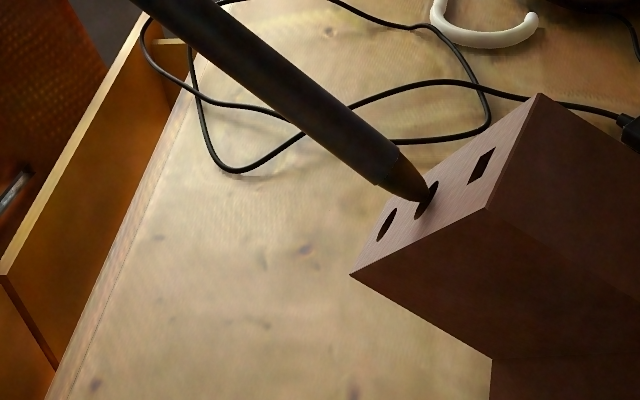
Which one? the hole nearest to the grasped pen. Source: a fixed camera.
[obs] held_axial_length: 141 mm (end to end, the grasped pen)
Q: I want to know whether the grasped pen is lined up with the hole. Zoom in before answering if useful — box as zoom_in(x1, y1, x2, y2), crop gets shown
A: zoom_in(270, 70, 500, 300)
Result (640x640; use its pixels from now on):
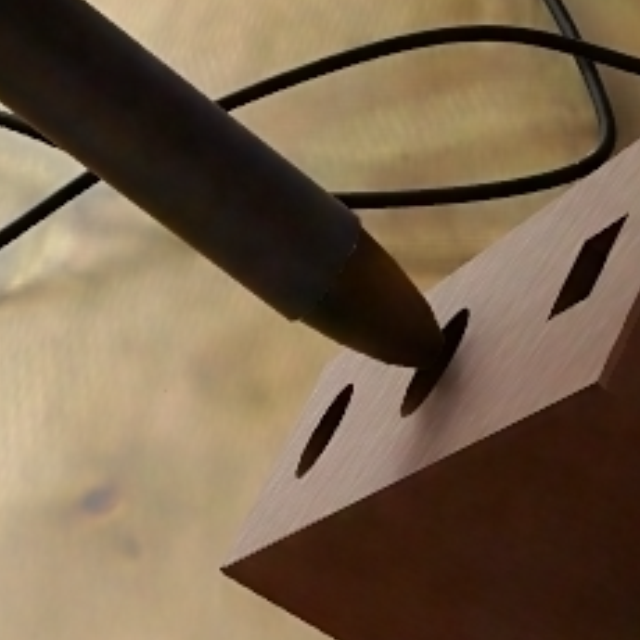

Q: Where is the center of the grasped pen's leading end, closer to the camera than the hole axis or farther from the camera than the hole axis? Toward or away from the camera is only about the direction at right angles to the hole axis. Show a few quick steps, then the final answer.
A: Leading end at (434, 355), hole at (434, 362)
Gap along the axis ≈ 1.1 mm
Pushed straight in, it lands at (445, 361)
Its miss has a component of 9.0 px closer to the camera
Scale that way ≈ 2.58 px/mm
Offset = 9.0 / 2.58 = 3.5 mm
Answer: Closer

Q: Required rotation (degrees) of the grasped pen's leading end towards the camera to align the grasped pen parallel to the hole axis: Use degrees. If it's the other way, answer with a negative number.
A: 13
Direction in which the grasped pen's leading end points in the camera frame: [0.77, 0.56, 0.31]
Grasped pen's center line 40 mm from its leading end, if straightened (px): (14, 102)
